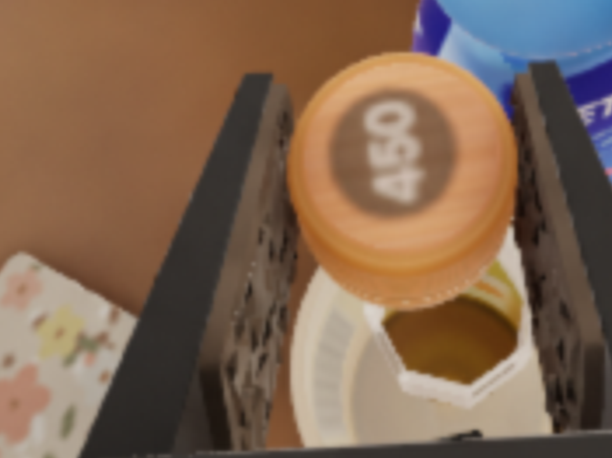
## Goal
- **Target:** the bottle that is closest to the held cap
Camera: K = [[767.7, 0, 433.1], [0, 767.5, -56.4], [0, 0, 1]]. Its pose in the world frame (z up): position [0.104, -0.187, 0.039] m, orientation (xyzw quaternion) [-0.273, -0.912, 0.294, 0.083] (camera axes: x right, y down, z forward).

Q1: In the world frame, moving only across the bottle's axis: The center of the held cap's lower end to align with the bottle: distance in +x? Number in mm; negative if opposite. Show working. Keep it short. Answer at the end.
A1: Move right ≈ 6.9 mm, along [-0.84, 0.55, 0.00]
Move down in the image ≈ 13.0 mm, along [0.55, 0.84, 0.00]
x: 6.9 × -0.84 + 13.0 × 0.55 = 1.4 mm
=> 1.4

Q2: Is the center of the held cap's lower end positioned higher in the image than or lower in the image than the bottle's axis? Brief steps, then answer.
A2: Bottom at (407, 196), bottle at (453, 294)
Gap along the axis ≈ 4.3 mm
Pushed straight on, it lands at (408, 205)
Its miss has a component of 89.5 px up in the image
Scale that way ≈ 6.88 px/mm
Offset = 89.5 / 6.88 = 13.0 mm
=> higher

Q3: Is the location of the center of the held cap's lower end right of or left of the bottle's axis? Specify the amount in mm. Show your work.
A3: Bottom at (407, 196), bottle at (453, 294)
Gap along the axis ≈ 4.3 mm
Pushed straight on, it lands at (408, 205)
Its miss has a component of 45.7 px left
Scale that way ≈ 6.59 px/mm
Offset = 45.7 / 6.59 = 6.9 mm
=> left, 6.9 mm

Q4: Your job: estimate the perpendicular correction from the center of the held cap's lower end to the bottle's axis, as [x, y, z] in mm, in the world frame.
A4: [1.3, 14.7, 0.0]

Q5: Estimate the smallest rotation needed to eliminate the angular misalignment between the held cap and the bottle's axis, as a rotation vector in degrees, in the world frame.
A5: [-1, 0, 0]

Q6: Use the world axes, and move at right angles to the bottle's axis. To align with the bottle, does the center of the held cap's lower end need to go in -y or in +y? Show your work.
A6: Move right ≈ 6.9 mm, along [-0.84, 0.55, 0.00]
Move down in the image ≈ 13.0 mm, along [0.55, 0.84, 0.00]
y: 6.9 × 0.55 + 13.0 × 0.84 = 14.7 mm
=> +y
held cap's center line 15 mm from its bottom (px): (403, 160)
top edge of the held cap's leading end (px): (409, 99)
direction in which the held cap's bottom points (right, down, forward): [0.01, 0.59, 0.80]
